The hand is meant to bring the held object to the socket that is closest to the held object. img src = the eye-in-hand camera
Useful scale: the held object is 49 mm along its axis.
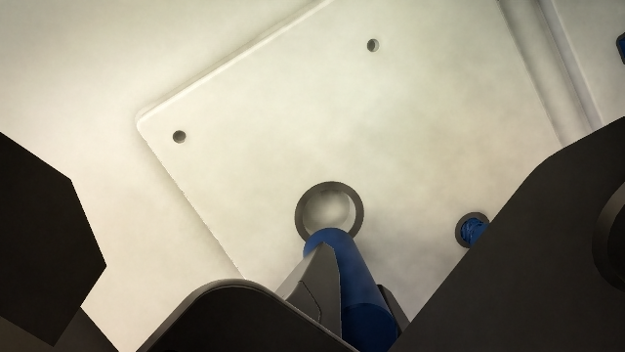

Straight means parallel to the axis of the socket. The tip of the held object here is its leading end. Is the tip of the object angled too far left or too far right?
Too far right
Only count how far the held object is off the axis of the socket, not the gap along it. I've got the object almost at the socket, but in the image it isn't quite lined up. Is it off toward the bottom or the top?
bottom
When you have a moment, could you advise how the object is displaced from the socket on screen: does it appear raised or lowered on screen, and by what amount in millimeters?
Lowered, 9.6 mm
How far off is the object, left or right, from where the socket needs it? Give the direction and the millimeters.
1.3 mm left
